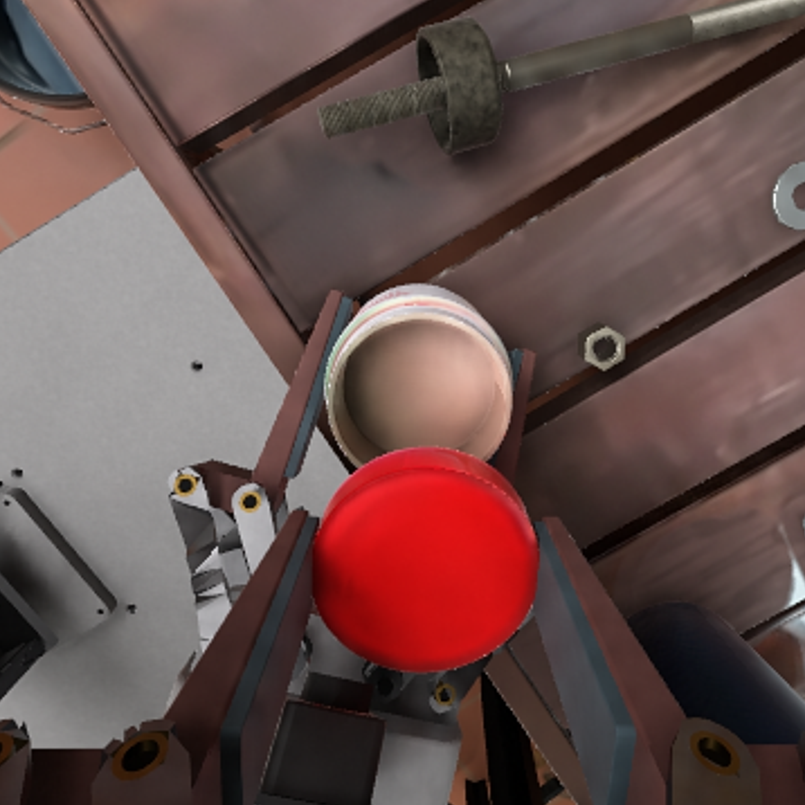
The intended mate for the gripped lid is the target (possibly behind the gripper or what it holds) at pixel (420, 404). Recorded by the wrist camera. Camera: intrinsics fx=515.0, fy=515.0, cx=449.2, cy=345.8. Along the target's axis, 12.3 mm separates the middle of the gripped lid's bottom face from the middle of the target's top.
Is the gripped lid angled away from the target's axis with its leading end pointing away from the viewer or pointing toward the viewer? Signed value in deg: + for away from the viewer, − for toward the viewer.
-0.6
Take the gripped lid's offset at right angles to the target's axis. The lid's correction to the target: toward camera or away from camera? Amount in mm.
Toward camera, 34.8 mm.
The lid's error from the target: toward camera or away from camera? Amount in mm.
Away from camera, 34.8 mm.
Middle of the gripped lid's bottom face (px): (425, 545)
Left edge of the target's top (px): (326, 408)
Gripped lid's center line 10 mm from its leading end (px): (426, 569)
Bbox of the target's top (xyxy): [327, 313, 512, 490]
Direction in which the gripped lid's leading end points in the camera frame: [-0.06, -0.21, 0.98]
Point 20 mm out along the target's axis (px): (421, 430)
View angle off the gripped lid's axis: 33.1 deg
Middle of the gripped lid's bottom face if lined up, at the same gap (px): (421, 419)
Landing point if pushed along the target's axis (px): (424, 520)
